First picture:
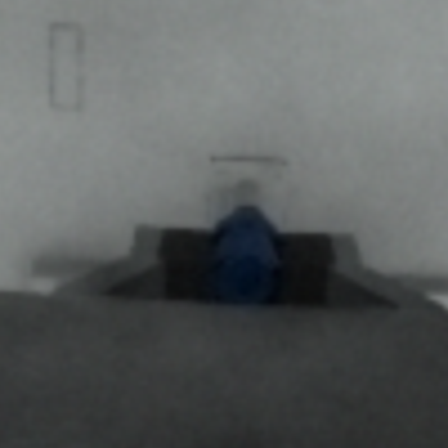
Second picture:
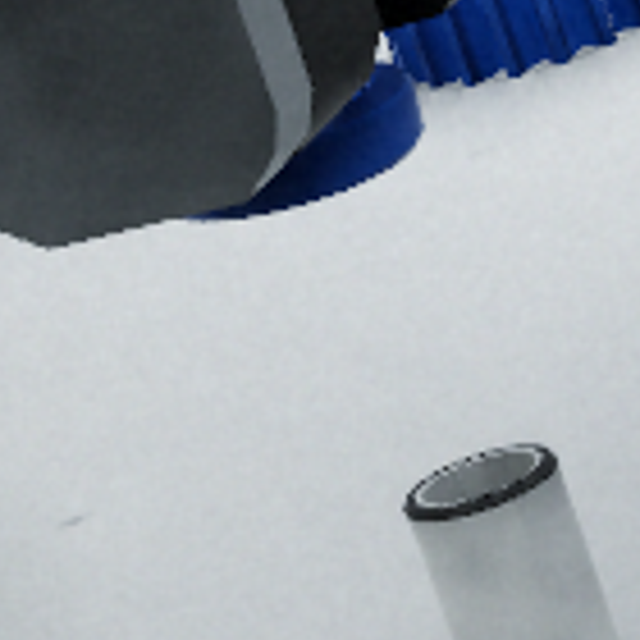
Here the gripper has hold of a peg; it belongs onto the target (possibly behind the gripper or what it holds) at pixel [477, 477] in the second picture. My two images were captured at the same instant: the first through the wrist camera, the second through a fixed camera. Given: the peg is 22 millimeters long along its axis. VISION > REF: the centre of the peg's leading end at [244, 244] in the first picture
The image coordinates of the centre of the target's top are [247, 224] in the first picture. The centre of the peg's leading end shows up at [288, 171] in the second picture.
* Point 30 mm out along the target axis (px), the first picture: [247, 289]
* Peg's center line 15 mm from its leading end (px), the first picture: [245, 284]
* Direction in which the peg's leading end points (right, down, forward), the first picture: [-0.03, -0.35, 0.94]
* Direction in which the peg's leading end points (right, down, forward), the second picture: [0.24, 0.93, 0.28]
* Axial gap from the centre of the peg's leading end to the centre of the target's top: 18.4 mm
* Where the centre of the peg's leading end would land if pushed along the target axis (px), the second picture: [405, 496]
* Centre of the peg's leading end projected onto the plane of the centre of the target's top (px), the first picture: [244, 207]

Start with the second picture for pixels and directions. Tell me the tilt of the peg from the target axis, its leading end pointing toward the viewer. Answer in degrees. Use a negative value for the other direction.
-1

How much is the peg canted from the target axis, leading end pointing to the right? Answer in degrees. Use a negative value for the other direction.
-4

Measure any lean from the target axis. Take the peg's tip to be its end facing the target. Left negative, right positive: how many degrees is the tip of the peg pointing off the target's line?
-4°

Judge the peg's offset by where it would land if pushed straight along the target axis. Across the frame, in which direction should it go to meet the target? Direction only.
right

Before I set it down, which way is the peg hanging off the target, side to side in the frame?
Left
